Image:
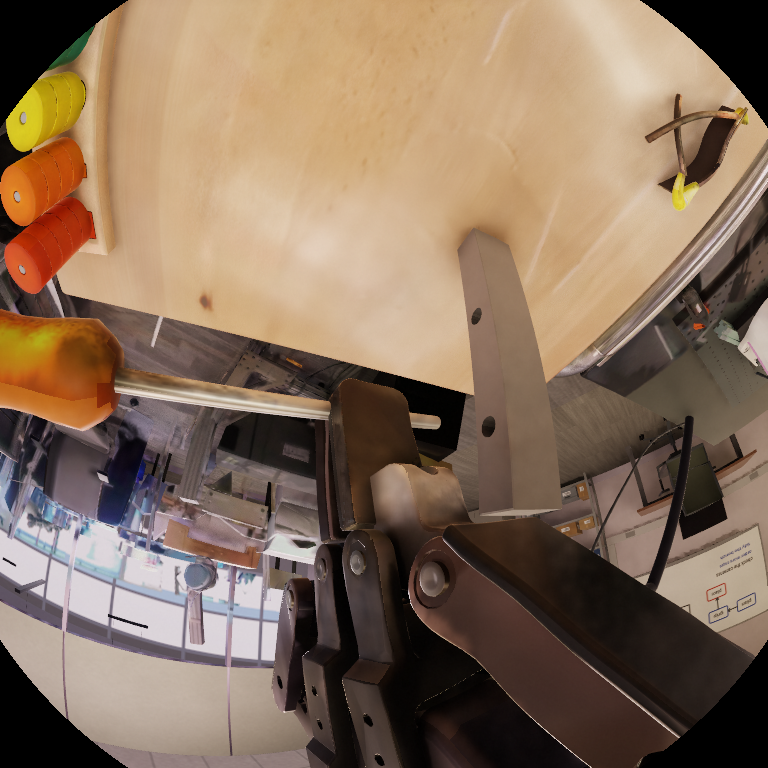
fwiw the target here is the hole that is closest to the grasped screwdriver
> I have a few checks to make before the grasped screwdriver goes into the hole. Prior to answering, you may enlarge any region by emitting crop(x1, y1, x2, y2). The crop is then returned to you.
crop(370, 360, 520, 510)
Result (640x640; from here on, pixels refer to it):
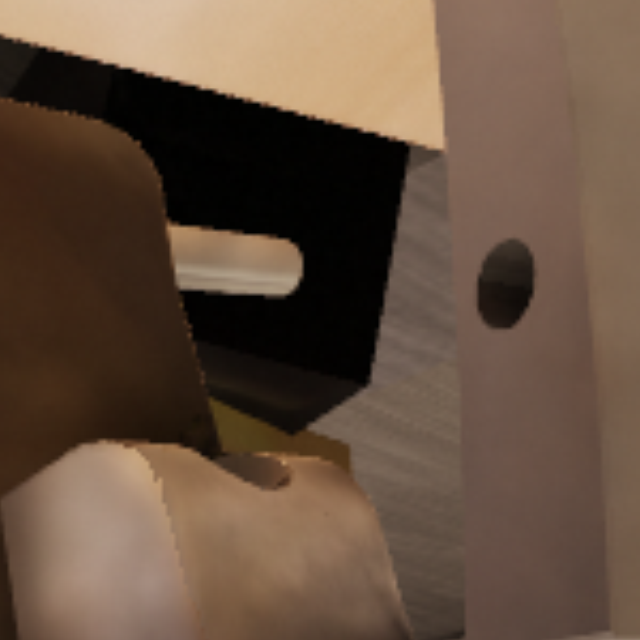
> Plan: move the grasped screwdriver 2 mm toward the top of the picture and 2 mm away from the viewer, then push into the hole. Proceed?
Not yet. Tilt the grasped screwdriver's tail end 4° toward the top of the picture and 18° away from the viewer, pivoting on its leading end. Then make that move, and slide it straight in.
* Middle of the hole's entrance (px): (504,284)
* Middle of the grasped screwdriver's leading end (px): (285,268)
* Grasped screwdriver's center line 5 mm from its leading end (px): (239,263)
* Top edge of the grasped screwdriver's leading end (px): (290,239)
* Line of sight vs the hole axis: 53°
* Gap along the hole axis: 22 mm
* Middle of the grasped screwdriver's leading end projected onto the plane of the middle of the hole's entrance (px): (511,310)
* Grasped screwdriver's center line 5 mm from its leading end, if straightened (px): (228,256)
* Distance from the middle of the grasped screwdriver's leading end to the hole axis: 3 mm
